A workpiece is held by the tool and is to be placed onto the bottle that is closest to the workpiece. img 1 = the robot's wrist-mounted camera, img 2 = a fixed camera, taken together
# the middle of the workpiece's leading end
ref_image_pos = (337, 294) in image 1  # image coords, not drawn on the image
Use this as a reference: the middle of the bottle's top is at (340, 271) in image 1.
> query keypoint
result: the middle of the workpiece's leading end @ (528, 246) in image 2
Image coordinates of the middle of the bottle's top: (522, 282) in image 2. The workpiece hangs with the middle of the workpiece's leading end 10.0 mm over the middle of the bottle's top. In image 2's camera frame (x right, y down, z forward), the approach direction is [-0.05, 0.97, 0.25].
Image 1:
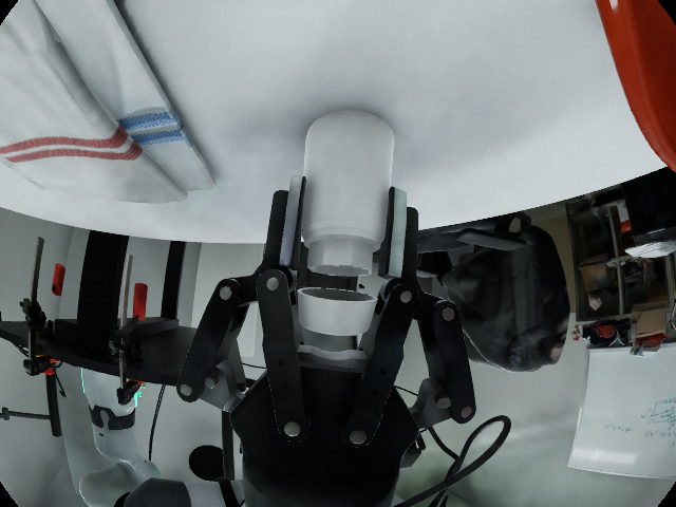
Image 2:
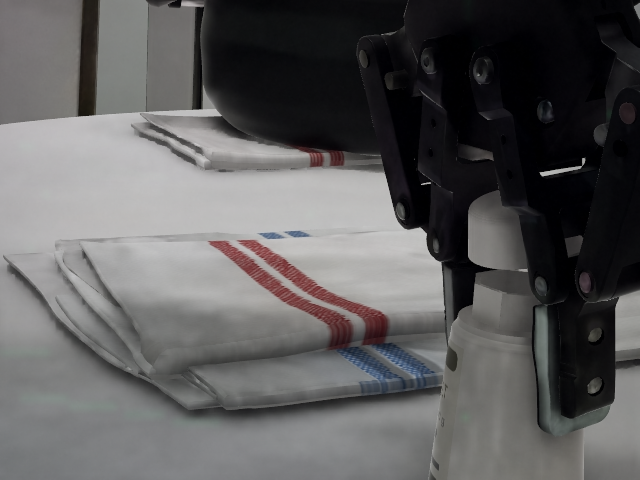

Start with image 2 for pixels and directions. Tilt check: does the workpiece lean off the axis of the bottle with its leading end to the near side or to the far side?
far side

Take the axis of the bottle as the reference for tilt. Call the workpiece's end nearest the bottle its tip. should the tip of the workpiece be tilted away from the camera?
no

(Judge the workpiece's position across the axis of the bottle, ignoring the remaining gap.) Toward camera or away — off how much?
1 mm away from the camera.

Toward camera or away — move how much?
1 mm toward the camera.

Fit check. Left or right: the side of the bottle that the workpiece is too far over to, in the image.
Right

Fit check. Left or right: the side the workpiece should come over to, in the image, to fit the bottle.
Left

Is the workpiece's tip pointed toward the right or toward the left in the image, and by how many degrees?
Toward the right, 12°
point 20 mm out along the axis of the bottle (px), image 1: (337, 318)
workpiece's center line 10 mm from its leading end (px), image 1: (334, 317)
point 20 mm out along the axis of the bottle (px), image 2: (528, 212)
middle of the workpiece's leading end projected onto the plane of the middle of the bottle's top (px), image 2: (525, 281)
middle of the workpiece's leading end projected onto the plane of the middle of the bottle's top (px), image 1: (338, 270)
